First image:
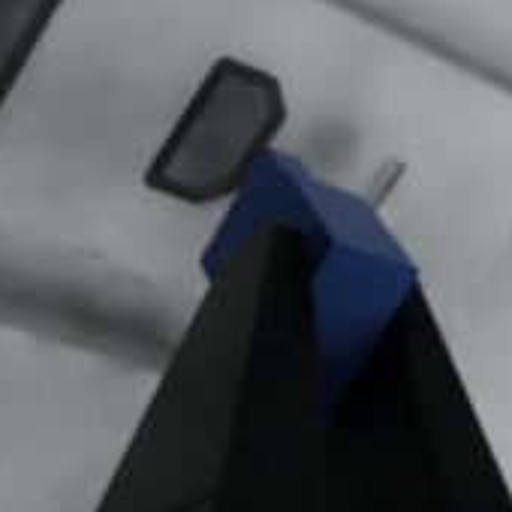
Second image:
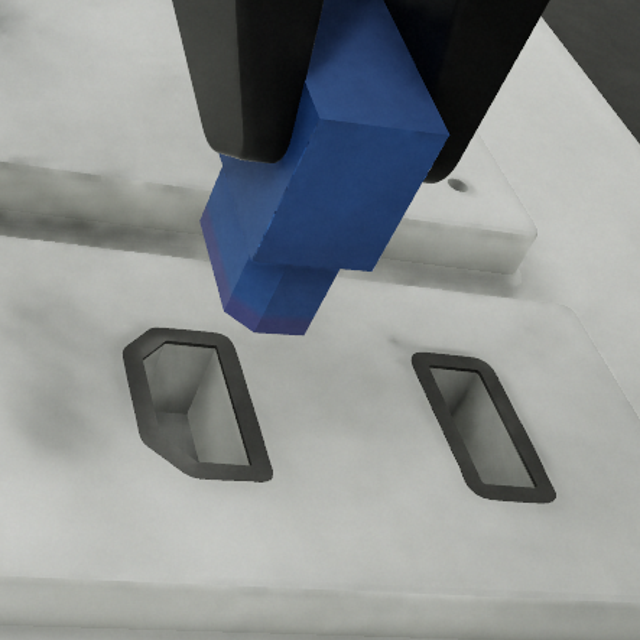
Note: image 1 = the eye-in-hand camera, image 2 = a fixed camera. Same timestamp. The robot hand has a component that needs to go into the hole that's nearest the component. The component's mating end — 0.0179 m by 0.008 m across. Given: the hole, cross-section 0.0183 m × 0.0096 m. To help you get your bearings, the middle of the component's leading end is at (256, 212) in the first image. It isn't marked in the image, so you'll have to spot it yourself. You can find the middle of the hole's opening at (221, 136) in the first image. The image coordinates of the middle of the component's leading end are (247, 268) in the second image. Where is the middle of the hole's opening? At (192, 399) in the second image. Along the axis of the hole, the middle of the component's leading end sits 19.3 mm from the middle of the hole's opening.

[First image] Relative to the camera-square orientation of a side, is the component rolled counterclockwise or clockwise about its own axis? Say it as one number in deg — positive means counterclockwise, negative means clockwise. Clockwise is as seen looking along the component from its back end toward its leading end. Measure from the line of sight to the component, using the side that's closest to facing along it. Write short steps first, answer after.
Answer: Across its leading end, its midline runs from (223, 269) to (290, 154)
Square to the camera, that would run from (197, 249) to (315, 175)
So it's rolled about 33° counterclockwise
Final answer: 33

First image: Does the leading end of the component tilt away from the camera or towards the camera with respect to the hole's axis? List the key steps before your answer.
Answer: If it were straight, the component would be seen about 37° from end-on
It's seen about 35° from end-on
Its back end leans 37 - 35 = 2° towards the camera, so its leading end points away from the camera
Final answer: away

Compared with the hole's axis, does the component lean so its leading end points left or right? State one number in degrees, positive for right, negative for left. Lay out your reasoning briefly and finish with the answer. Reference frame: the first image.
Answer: Leading end at (256, 212)
20 mm back along its center line: (309, 299)
If it were straight, that would be at (297, 311)
The difference has a component of 14.5 px right
At about 8.75 px/mm, that's 14.5 / 8.75 = 1.7 mm
Its back end leans asin(1.7 / 20) = 5° that way, so its leading end points left
Final answer: -5

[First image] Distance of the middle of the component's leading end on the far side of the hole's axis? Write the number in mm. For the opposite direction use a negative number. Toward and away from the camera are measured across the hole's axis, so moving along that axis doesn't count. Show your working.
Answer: The first image: leading end at (256, 212), hole at (221, 136)
The second image: leading end at (247, 268), hole at (192, 399)
Let g be the gap along the axis, d the offset away from the first image's camera, and s the offset to the right in the first image
s ≈ 0.4 mm
In the first image it looks 10.8 mm out along the axis: 0.55 g + 0.83 d = 10.8
In the second image it looks 14.3 mm out along the axis: 0.76 g + 0.13 d - 0.64 s = 14.3
Solving: g = 19.1 mm, d = 0.4 mm
Final answer: 0.4
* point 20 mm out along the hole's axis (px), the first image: (254, 215)
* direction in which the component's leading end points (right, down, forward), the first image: [-0.33, -0.32, 0.89]
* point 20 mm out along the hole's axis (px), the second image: (252, 262)
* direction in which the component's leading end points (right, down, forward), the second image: [-0.27, 0.68, 0.68]
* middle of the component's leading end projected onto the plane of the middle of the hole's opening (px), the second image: (189, 400)
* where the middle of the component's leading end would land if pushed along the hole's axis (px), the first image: (224, 136)
